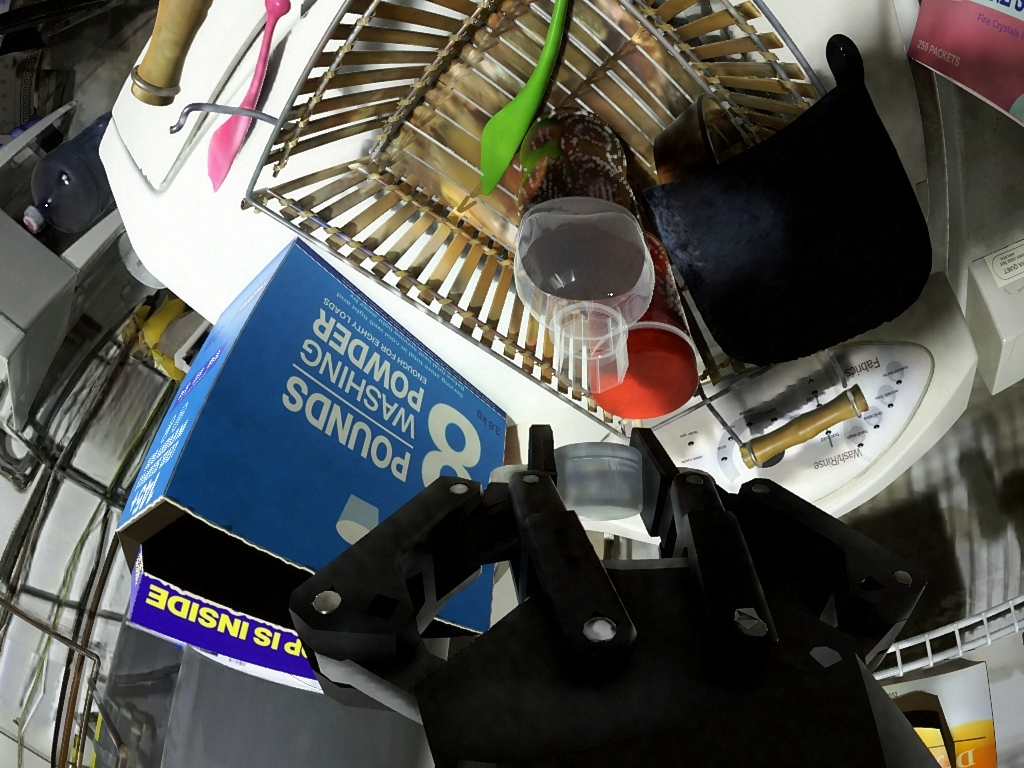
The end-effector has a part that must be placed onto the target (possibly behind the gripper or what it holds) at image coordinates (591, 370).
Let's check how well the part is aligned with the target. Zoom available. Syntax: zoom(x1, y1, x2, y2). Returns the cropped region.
zoom(430, 330, 710, 610)
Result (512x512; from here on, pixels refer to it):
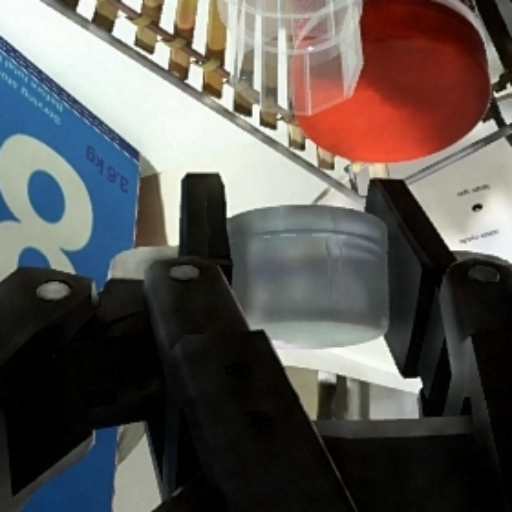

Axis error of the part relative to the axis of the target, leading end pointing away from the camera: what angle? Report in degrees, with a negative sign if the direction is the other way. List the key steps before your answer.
If it were straight, the part would be seen about 59° from end-on
It's seen about 73° from end-on
Its tail end leans 73 - 59 = 14° away from the camera, so its leading end points towards the camera
Answer: -14

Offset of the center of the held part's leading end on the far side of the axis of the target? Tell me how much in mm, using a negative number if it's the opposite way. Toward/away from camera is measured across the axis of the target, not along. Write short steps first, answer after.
Leading end at [301, 231], target at [295, 74]
Gap along the axis ≈ 31.3 mm
Pushed straight on, it lands at [297, 97]
Its miss has a component of 23.3 px away from the camera
Scale that way ≈ 3.28 px/mm
Offset = 23.3 / 3.28 = 7.1 mm
Answer: 7.1
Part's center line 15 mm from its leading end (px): [302, 313]
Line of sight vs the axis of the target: 49°
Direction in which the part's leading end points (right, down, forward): [0.05, -0.90, 0.43]
